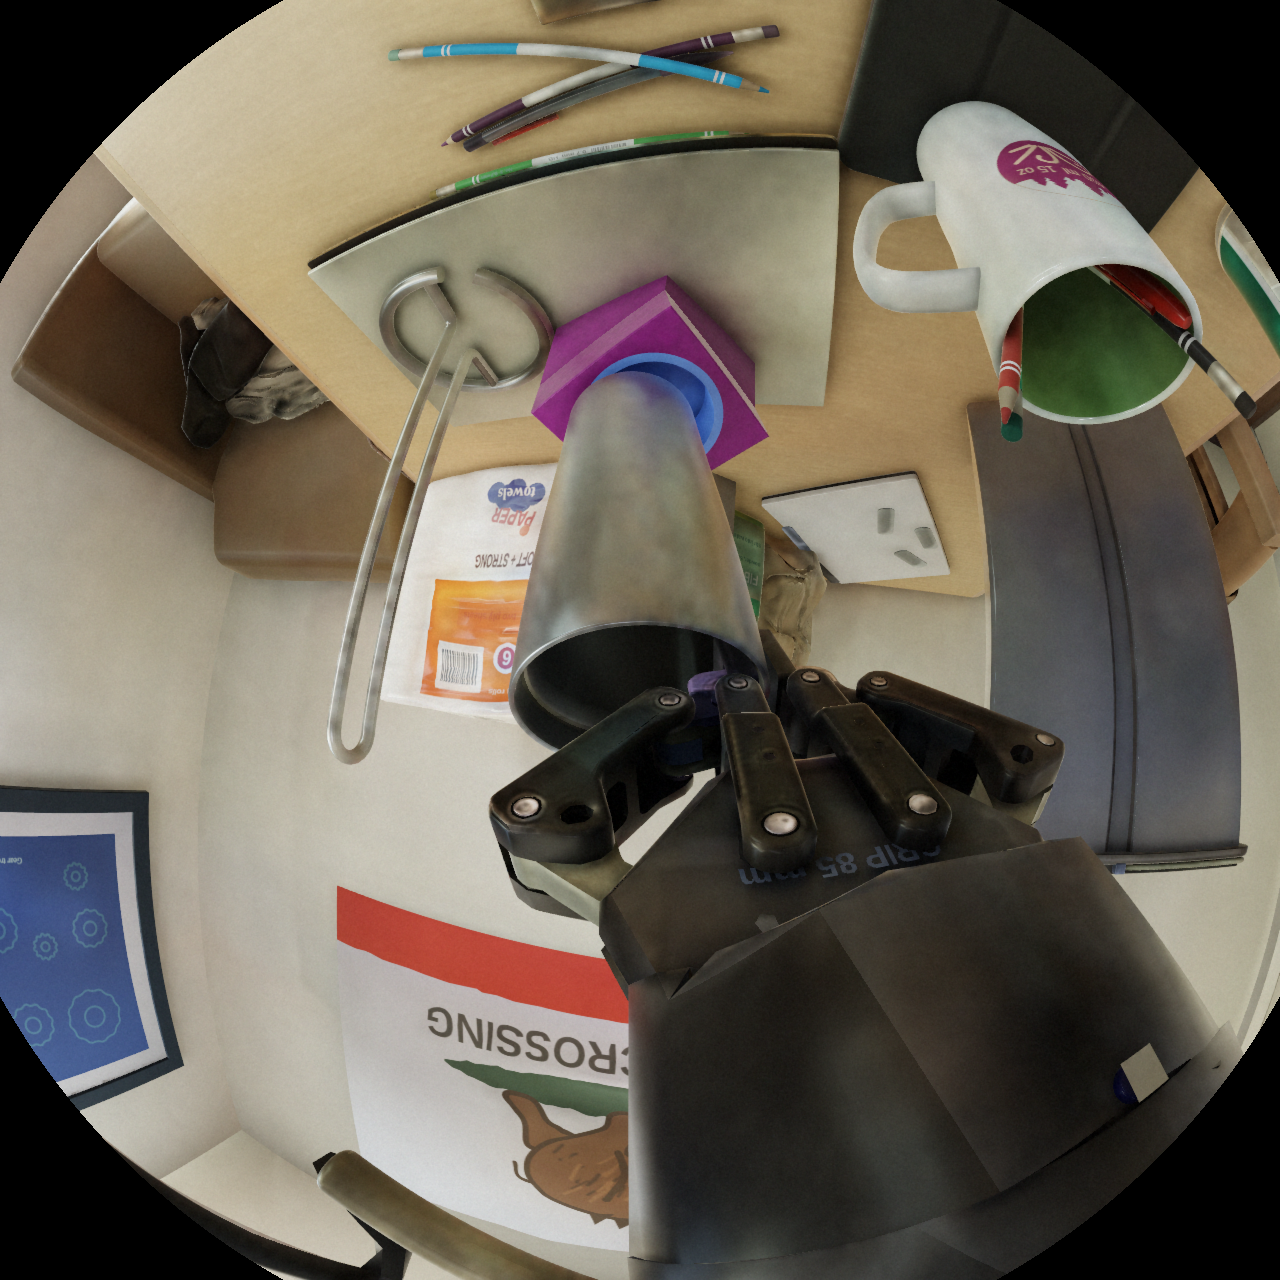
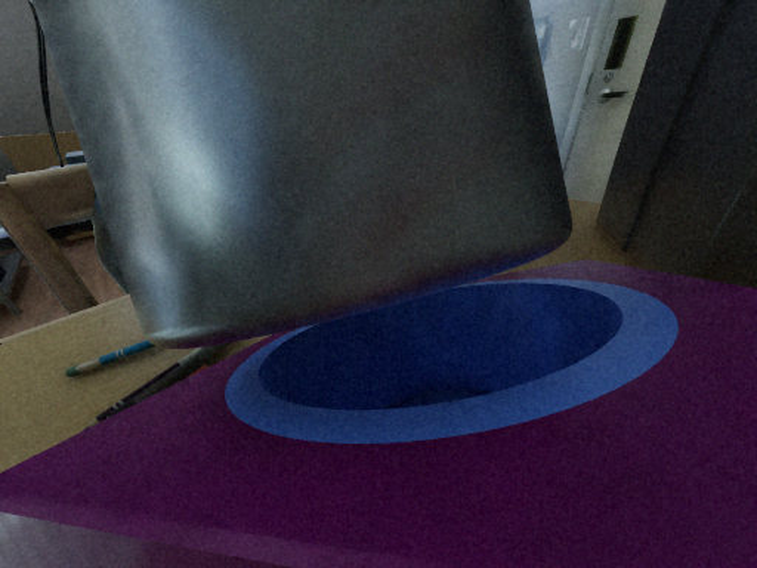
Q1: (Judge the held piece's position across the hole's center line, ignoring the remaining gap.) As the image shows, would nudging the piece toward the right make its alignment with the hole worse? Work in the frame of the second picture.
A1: No

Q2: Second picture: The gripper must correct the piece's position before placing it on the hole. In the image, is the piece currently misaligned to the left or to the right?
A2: To the left

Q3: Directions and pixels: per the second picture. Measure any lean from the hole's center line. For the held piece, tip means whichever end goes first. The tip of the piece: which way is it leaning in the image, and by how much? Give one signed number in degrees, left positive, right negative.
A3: -2°

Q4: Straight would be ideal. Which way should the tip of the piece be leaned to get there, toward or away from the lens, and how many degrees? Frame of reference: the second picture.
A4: Away from the lens, 2°

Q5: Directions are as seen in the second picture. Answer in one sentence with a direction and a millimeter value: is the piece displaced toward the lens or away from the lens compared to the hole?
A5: It is displaced 8.0 mm toward the lens.
